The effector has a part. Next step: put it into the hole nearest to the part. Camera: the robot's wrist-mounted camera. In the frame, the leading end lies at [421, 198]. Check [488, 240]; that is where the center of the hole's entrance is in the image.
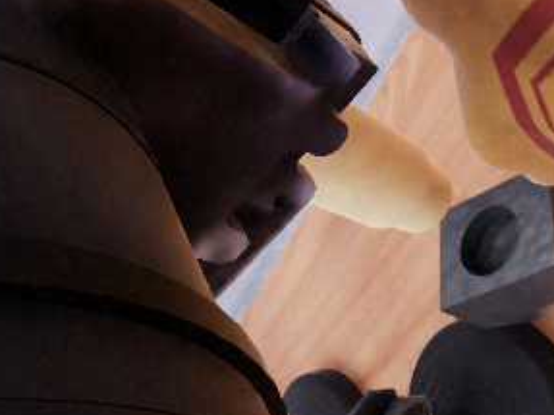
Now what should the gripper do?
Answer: Tilt the part's rear end 16.8° further from the camera, pivoting on its leading end. Shift the part 2 mm toward the bottom of the picture and 6 mm nearer to the camera. Then guide it straight in.
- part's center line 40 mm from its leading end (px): [355, 165]
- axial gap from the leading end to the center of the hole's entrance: 32 mm
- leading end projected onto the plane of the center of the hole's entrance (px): [481, 229]
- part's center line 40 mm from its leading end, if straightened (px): [335, 152]
